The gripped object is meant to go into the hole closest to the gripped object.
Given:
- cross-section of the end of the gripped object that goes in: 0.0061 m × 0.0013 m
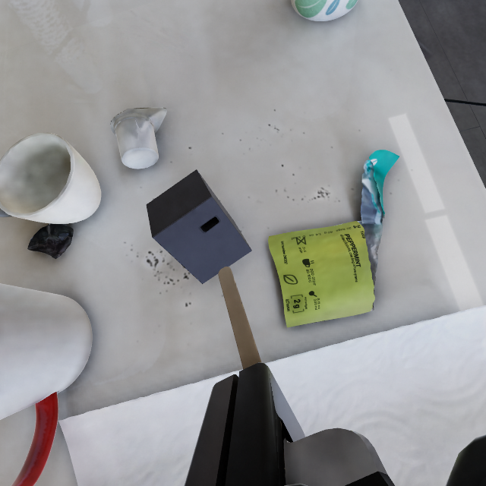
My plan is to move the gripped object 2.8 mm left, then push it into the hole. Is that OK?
Not yet. That move goes the wrong way. Swing the gripped object's rear end 5° right and 2° farther from the camera, pivoting on its leading end. Move the gripped object 2.8 mm right. Then slide it straight in.
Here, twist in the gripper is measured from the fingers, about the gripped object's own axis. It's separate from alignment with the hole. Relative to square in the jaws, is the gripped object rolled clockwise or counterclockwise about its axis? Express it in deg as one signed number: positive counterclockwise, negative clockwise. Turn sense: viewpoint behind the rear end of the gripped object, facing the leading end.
5
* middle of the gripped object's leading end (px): x=223, y=268
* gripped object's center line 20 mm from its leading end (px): x=234, y=305
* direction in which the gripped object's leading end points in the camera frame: [-0.24, -0.58, 0.78]
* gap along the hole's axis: 32.7 mm
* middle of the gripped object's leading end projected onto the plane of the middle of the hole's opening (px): x=204, y=226
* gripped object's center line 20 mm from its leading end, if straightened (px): x=239, y=304
